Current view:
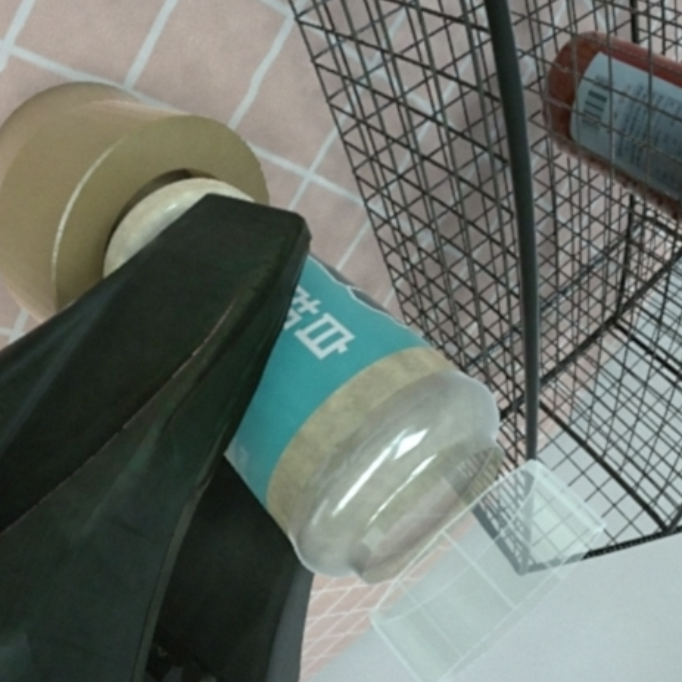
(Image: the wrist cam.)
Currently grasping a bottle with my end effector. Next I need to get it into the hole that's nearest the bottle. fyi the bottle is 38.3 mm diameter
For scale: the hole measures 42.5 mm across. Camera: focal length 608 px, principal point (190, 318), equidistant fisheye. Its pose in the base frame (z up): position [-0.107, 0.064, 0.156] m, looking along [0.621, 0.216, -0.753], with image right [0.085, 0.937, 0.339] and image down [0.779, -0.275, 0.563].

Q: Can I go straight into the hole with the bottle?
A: Not yet. Tilt the bottle's tail end 13° toward the top of the picture and 5° to the far side, pivoting on its leading end. Move the bottle 9.2 mm to the far side. Then slide it straight in.
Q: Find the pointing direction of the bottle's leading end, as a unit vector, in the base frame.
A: [-0.02, -0.14, -0.99]
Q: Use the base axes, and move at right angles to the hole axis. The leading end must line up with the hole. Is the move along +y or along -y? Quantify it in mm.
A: 6.2 mm +y
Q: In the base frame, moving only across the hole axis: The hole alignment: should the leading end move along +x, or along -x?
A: +x
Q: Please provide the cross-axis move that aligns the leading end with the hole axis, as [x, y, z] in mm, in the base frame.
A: [6.5, 6.2, -1.8]
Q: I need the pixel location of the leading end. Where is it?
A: (180, 254)
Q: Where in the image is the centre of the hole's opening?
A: (176, 254)
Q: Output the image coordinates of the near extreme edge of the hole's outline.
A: (113, 224)
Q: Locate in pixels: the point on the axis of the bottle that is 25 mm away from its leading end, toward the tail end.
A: (240, 315)
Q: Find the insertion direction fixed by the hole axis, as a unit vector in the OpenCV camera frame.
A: [-0.64, -0.37, 0.67]
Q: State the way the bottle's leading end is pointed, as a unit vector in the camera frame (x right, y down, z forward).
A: [-0.47, -0.54, 0.70]
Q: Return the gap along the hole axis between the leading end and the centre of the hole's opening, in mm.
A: 10.9
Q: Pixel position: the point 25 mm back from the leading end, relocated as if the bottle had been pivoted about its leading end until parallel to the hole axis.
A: (261, 294)
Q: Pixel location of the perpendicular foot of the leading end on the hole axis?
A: (205, 268)
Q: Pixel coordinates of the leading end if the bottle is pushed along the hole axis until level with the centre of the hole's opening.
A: (150, 241)
